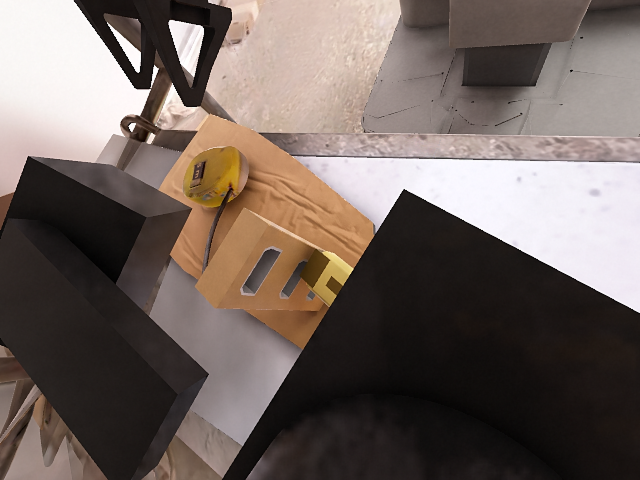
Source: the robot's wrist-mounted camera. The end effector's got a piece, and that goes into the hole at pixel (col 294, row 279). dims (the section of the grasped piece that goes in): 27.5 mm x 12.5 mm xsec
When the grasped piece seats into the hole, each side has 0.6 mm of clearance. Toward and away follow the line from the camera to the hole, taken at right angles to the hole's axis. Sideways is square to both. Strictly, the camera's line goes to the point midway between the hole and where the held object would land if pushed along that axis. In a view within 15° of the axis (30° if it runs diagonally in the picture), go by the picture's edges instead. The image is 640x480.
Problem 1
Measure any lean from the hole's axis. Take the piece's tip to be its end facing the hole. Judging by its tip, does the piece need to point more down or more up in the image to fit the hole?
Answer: down

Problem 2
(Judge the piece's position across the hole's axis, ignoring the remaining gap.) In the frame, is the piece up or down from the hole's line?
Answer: It's up from the line in the frame.

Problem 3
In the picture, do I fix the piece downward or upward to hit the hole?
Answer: Fix it downward in the picture.

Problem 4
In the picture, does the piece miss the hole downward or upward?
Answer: It misses upward in the picture.

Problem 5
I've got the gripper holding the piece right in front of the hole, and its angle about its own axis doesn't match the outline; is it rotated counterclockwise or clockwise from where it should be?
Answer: It's rotated 7.1° counterclockwise from where it should be.

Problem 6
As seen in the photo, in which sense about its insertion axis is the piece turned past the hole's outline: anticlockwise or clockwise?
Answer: anticlockwise

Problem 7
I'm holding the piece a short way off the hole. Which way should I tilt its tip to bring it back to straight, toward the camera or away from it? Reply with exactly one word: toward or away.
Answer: toward

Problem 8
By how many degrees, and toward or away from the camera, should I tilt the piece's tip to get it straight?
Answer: 8.2 degrees, toward the camera.

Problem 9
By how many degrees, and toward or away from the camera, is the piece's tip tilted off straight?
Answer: 8.2 degrees, away from the camera.
